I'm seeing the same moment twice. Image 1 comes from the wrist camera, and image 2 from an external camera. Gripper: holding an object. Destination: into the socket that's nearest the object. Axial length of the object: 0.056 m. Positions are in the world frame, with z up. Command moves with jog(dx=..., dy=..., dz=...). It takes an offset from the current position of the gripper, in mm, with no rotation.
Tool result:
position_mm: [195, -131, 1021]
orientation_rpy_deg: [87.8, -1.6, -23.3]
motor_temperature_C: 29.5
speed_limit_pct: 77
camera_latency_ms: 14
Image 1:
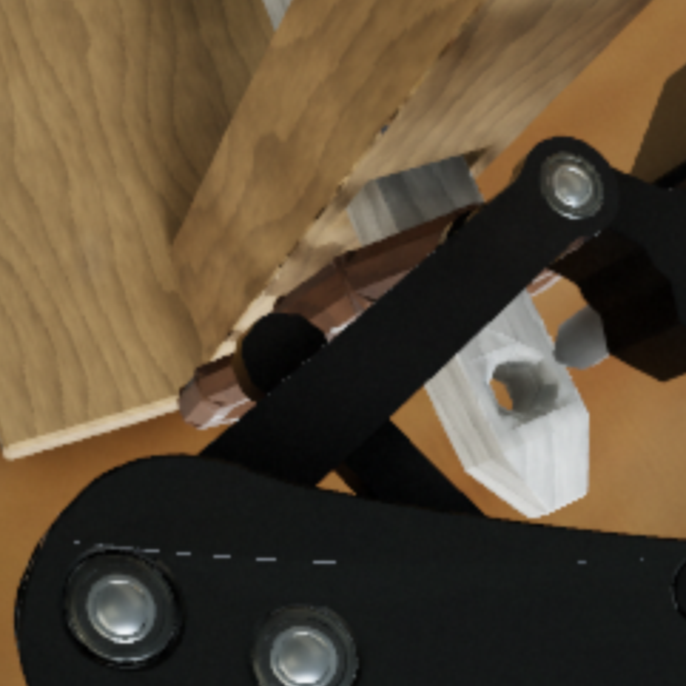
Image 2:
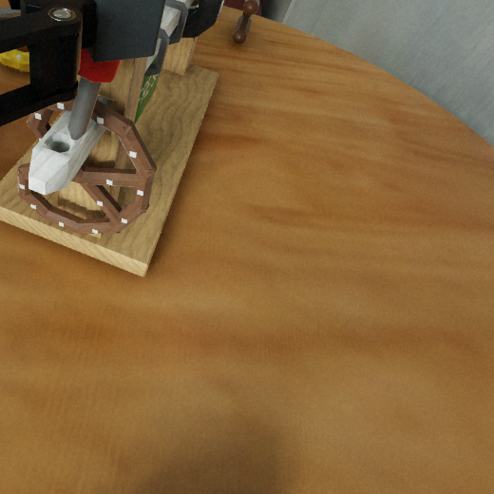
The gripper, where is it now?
[195, -131, 1021]
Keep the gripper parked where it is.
jog(dx=0, dy=0, dz=0)
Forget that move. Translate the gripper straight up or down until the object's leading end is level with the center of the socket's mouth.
jog(dx=0, dy=0, dz=-4)
